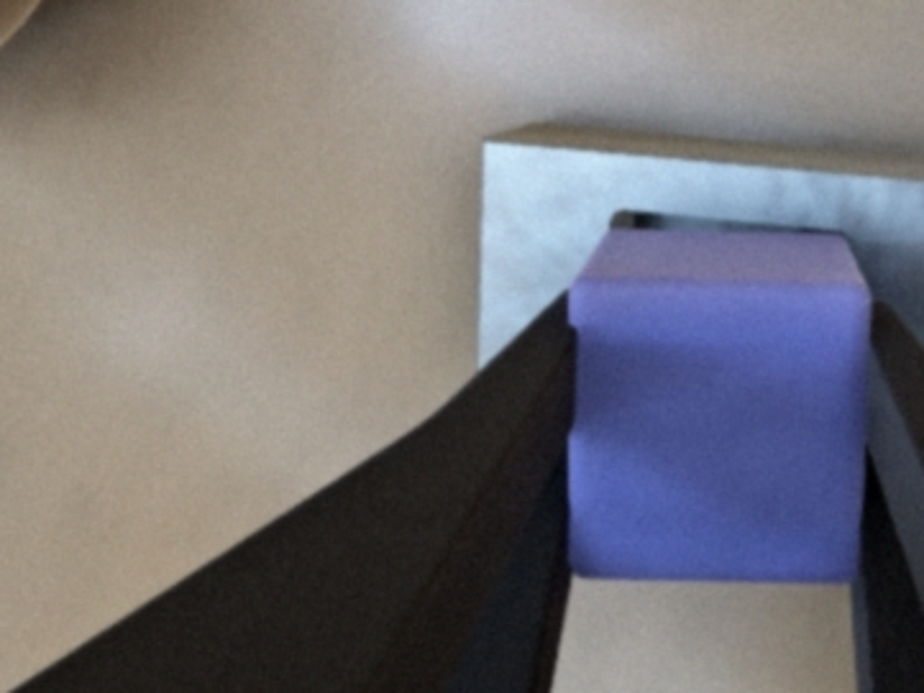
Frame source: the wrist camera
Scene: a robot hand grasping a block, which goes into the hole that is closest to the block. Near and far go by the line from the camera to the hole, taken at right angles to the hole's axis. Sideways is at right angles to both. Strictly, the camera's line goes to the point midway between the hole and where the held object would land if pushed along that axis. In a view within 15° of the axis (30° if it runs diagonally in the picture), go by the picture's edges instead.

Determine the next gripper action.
Swing the block's back end 8 degrees to the left and 6 degrees further from the camera, pivoting on its leading end. Twist it 2 degrees clockwise, as seen from its back end. Then push it straight in.
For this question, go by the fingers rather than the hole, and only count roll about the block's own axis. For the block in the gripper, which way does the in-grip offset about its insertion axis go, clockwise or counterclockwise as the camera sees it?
counterclockwise
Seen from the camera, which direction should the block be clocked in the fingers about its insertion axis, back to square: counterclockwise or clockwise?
clockwise
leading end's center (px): [722, 354]
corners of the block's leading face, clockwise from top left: [602, 226], [846, 231], [837, 477], [601, 472]
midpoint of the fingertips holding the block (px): [725, 336]
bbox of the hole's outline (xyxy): [598, 208, 857, 487]
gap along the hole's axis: 3.2 mm
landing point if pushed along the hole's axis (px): [727, 345]
